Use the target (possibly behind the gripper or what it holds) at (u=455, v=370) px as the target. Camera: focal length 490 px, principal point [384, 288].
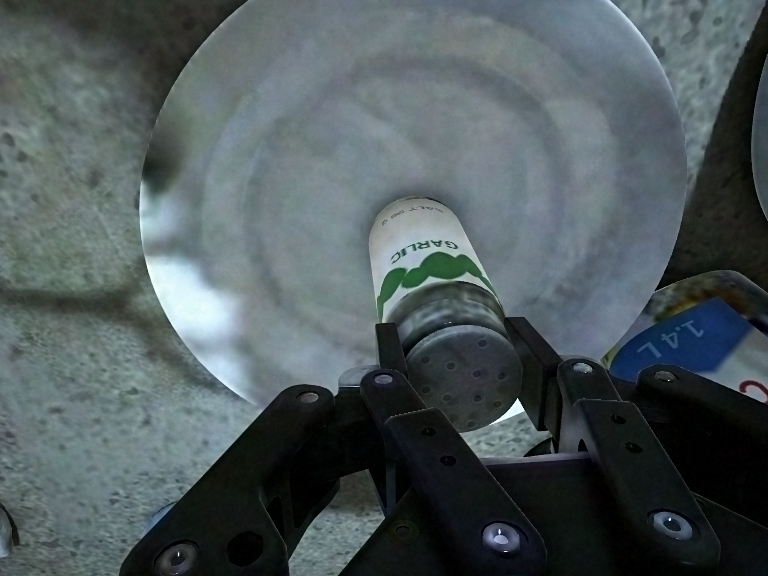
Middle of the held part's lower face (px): [458, 376]
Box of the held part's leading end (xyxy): [397, 323, 518, 424]
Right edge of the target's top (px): [516, 352]
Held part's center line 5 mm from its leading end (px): [462, 386]
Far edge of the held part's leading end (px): [472, 421]
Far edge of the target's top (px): [468, 411]
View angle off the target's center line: 44 degrees
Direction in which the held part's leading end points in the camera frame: [-0.08, -0.44, 0.89]
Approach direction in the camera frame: [-0.09, -0.54, 0.84]
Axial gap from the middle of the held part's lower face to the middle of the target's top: 0.0051 m
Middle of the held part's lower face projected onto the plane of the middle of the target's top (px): [455, 365]

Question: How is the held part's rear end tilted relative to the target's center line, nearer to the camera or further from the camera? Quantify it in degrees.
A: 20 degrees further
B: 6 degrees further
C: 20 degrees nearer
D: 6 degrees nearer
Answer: D

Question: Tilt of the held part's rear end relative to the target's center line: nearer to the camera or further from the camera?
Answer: Nearer

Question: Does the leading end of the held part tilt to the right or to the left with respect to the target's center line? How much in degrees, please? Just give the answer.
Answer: 2 degrees left

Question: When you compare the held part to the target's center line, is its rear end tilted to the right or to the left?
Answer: Right

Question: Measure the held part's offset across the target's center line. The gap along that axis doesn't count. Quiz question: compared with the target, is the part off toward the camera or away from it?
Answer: Toward it
